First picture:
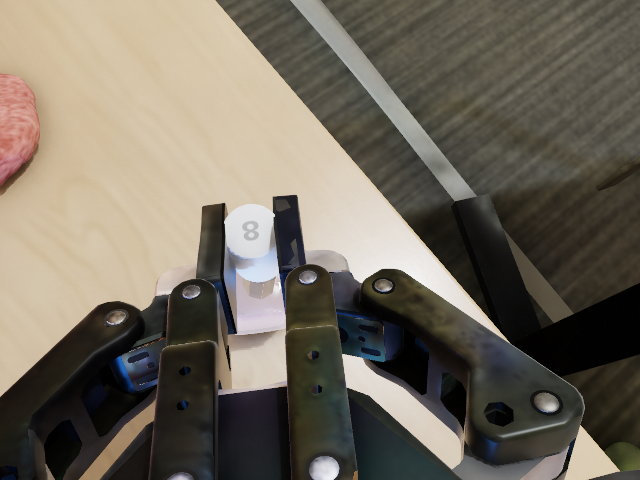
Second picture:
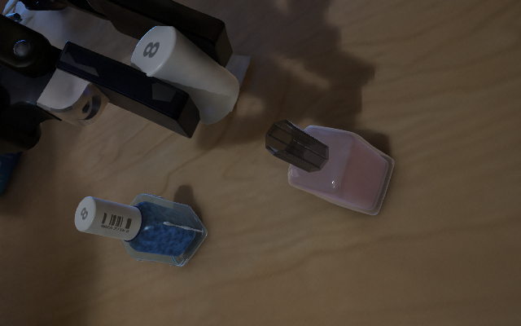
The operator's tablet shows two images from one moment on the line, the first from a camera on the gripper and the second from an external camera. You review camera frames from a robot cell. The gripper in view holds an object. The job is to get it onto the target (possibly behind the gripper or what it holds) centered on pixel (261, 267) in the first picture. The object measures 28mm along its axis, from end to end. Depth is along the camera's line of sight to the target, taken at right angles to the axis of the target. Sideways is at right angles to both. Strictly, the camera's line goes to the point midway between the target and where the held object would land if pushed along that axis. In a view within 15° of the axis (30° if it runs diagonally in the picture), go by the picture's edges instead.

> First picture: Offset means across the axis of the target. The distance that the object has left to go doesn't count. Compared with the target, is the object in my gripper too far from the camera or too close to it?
It's too close to the camera.
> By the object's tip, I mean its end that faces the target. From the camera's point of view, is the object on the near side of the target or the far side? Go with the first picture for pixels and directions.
The near side.
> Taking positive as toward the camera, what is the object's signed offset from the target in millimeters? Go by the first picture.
+4.4 mm
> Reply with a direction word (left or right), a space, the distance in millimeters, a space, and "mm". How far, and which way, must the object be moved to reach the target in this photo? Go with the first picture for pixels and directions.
right 1.2 mm
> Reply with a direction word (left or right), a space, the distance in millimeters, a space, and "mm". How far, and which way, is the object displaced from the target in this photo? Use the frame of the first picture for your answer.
left 1.2 mm
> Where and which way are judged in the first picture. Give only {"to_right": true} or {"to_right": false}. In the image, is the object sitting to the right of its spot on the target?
{"to_right": false}
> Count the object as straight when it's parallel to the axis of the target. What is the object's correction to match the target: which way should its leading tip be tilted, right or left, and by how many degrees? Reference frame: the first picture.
Left, 6 degrees
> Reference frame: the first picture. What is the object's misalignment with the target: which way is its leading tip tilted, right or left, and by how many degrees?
Right, 6 degrees
